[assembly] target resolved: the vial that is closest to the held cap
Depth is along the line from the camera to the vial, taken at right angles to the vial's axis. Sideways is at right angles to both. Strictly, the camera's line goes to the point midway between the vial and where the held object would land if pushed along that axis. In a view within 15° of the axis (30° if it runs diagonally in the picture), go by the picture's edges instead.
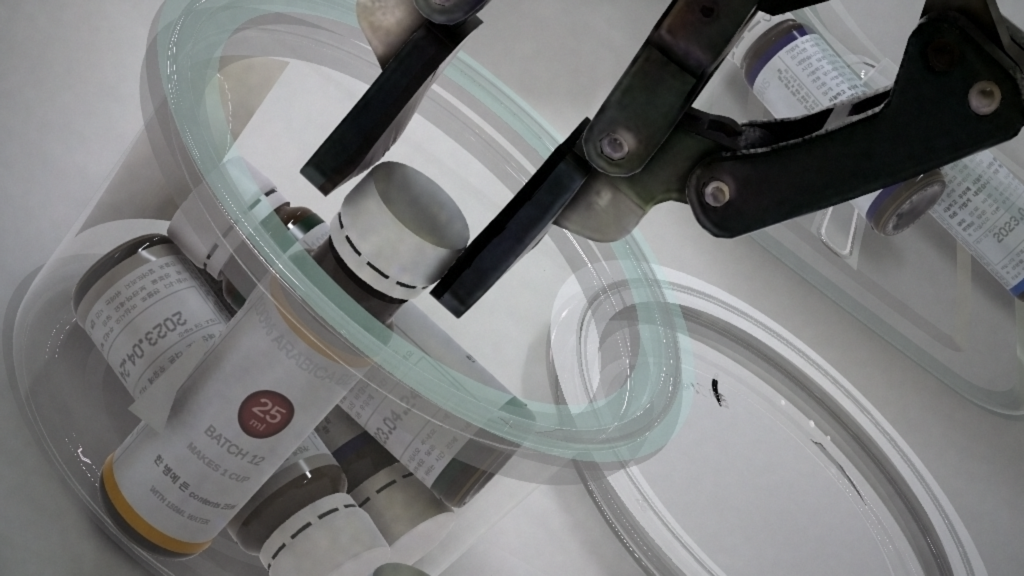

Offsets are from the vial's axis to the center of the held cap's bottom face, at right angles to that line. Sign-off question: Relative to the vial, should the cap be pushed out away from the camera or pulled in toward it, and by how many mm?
Out away from the camera, 1.6 mm

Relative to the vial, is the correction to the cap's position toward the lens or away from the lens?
Away from the lens
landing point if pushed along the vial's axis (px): x=366, y=267
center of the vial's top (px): x=370, y=265
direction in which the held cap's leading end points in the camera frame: [-0.60, 0.66, 0.45]
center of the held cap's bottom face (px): x=376, y=256
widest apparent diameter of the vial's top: 102 px
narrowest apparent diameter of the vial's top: 47 px

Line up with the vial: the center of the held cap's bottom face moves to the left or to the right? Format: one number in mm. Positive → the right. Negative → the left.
0.2
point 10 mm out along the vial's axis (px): x=404, y=227
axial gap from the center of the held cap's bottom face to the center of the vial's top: 3.0 mm
